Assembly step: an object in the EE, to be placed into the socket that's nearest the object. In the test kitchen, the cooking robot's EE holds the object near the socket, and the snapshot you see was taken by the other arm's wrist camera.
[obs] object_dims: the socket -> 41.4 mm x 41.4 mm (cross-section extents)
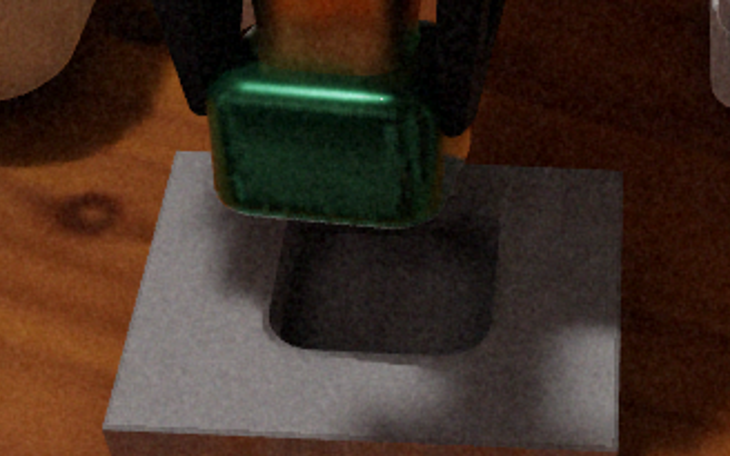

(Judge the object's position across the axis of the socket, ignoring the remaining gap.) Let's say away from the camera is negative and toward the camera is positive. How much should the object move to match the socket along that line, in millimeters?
+1.0 mm

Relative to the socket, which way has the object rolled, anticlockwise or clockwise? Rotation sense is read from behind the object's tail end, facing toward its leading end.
Clockwise

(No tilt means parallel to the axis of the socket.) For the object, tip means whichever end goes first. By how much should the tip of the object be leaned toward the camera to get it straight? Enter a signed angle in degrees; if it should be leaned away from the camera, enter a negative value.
-18.5°

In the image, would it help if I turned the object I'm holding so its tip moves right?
Yes

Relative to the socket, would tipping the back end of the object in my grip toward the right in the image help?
No
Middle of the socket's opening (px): (387, 269)
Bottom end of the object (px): (347, 178)
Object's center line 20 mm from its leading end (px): (341, 70)
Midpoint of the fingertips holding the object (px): (335, 119)
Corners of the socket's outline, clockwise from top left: (293, 187), (502, 197), (489, 357), (261, 347)
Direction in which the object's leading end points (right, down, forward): [-0.04, 0.82, 0.57]
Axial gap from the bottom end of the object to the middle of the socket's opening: 23.4 mm
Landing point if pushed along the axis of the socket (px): (357, 268)
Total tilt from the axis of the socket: 18.8°
